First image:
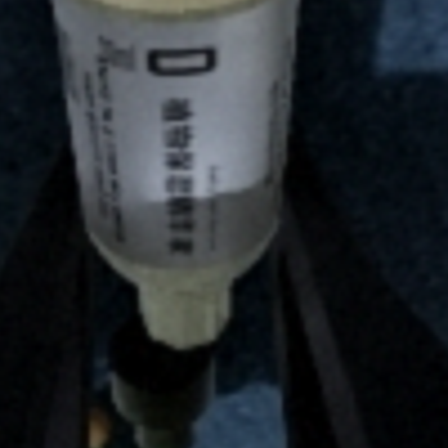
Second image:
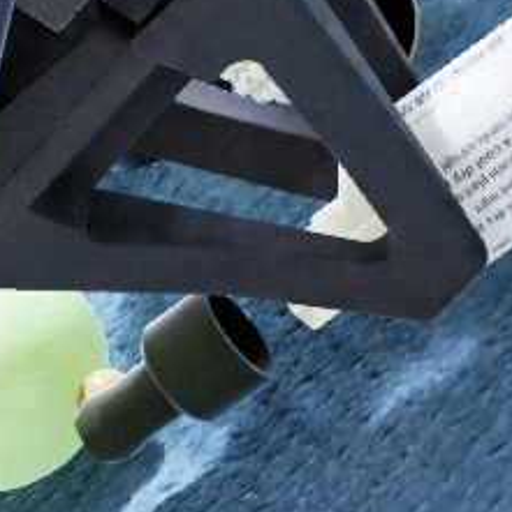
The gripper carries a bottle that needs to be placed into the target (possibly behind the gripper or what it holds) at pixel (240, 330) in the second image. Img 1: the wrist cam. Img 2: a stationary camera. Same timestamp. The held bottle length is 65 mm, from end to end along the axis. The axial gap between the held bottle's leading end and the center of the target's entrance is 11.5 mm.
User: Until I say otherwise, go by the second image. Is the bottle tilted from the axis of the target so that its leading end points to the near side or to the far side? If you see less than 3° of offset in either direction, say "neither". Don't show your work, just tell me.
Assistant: neither
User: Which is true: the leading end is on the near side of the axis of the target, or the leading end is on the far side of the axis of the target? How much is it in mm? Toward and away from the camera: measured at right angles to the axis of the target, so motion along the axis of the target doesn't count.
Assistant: 5.0 mm to the near side
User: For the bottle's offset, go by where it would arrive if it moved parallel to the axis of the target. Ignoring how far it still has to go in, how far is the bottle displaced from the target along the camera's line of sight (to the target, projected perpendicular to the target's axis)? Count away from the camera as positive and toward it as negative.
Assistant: -5.0 mm
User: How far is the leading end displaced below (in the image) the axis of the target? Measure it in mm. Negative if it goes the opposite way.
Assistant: 0.1
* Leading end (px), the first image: [185, 315]
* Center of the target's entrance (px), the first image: [160, 349]
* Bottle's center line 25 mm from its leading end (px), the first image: [181, 195]
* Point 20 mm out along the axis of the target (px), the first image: [154, 268]
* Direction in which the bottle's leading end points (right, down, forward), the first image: [0.03, 0.63, 0.78]
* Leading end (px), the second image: [292, 292]
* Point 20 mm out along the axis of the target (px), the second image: [342, 254]
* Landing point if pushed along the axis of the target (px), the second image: [233, 336]
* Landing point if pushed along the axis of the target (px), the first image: [186, 359]
